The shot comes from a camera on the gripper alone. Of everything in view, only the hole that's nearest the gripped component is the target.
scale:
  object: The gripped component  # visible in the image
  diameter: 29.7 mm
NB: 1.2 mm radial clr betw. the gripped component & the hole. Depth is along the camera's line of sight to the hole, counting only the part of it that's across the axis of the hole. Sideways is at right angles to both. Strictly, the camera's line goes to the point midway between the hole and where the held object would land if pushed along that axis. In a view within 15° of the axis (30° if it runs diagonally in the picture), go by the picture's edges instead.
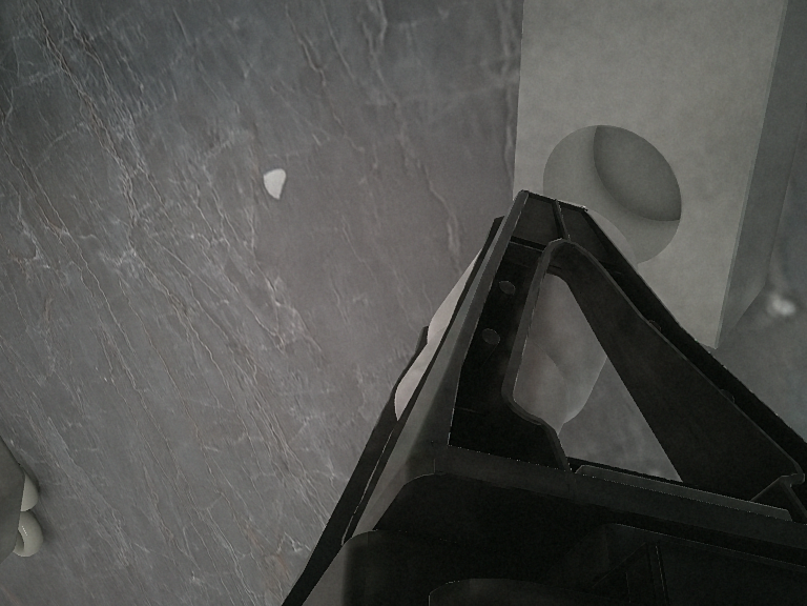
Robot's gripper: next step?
Swing the gripped component's tail end 11° up in the image and 2° away from the camera, pivoting on its leading end. Shift the gripped component 4 mm up in the image. Then push it straight in.
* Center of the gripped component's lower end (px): [565, 261]
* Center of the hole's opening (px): [609, 197]
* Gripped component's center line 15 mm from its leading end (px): [540, 304]
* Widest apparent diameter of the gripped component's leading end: 147 px
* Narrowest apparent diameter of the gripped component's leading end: 117 px
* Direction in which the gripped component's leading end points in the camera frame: [0.43, -0.56, 0.71]
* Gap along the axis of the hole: 26 mm
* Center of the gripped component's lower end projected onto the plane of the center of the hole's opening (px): [622, 211]
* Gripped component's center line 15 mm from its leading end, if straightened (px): [528, 295]
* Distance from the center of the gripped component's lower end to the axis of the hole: 4 mm
